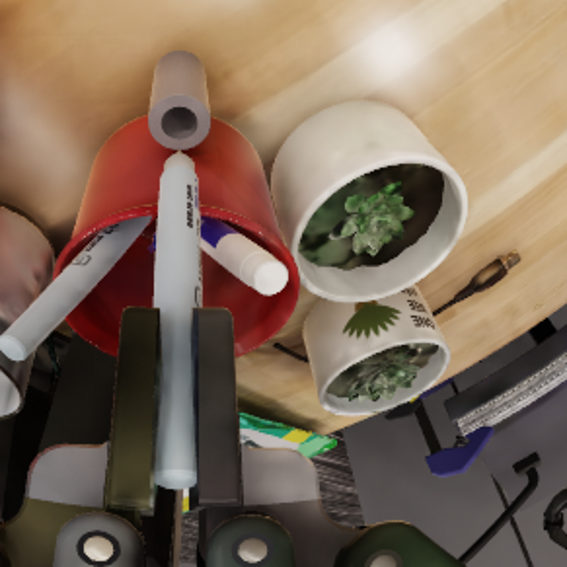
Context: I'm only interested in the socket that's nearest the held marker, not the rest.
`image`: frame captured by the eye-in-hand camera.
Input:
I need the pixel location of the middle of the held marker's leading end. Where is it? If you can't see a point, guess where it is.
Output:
x=179, y=151

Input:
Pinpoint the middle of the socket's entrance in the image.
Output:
x=179, y=123

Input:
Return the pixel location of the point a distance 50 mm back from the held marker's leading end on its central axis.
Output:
x=178, y=273

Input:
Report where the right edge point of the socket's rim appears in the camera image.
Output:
x=197, y=123

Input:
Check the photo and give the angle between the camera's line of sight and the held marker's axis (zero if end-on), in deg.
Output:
33°

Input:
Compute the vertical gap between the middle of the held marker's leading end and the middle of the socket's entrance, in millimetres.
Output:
27 mm

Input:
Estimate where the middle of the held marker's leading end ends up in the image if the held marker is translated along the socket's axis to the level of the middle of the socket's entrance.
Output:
x=179, y=113

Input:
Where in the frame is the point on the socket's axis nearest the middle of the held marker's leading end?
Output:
x=179, y=163

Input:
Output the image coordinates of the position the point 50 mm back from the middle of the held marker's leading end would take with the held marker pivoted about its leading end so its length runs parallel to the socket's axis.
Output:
x=179, y=266

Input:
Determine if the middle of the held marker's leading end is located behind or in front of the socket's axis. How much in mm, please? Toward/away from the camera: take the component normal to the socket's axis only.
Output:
in front, 4 mm

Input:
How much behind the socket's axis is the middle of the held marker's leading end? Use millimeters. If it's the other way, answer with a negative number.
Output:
-4

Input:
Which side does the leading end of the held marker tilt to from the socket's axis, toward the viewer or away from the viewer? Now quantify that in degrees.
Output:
toward, 2°

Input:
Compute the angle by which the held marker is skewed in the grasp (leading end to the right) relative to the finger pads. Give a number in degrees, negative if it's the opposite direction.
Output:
0
